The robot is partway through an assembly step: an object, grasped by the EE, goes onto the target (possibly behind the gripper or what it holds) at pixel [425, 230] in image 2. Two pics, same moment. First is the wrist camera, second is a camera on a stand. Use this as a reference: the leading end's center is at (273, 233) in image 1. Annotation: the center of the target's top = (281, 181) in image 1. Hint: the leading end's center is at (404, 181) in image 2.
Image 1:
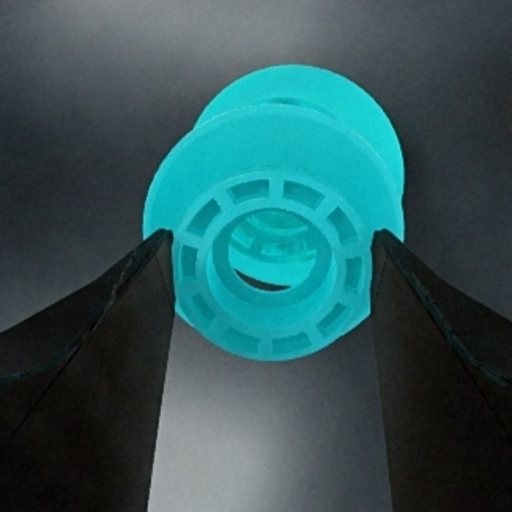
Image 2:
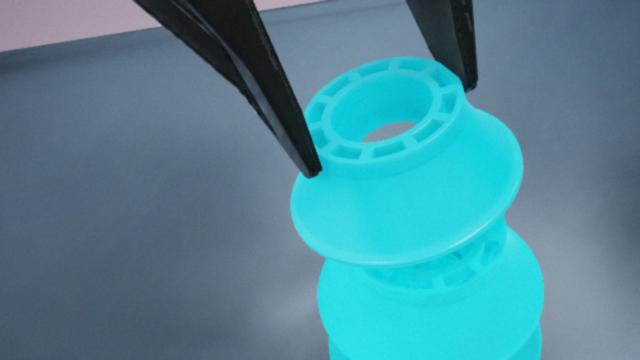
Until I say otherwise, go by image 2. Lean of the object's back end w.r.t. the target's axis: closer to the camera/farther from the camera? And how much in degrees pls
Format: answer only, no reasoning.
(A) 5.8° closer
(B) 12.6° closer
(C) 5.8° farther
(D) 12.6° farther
C

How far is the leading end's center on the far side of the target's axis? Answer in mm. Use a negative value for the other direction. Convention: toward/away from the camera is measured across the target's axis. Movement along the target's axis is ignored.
11

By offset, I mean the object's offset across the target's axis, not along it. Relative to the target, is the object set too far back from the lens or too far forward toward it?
Too far back from the lens, 11 mm.

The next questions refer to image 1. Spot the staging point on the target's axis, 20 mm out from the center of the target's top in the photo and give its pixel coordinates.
(270, 186)

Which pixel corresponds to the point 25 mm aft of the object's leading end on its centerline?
(270, 269)

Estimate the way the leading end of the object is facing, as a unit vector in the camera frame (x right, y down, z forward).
[0.02, -0.31, 0.95]

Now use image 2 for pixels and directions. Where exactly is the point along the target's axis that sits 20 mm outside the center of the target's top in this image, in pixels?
(422, 177)

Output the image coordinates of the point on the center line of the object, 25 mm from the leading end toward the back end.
(381, 108)

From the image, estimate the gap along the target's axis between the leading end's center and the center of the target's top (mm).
7 mm

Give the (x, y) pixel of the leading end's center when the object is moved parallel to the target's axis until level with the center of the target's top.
(405, 199)

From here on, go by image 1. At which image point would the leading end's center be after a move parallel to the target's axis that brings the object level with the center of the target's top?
(276, 230)

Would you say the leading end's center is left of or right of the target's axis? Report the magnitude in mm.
left, 1 mm

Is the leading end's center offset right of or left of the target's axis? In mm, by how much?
left, 1 mm

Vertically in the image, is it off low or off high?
Low

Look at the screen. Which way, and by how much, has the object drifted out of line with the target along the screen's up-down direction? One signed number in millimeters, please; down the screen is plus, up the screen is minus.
+12 mm
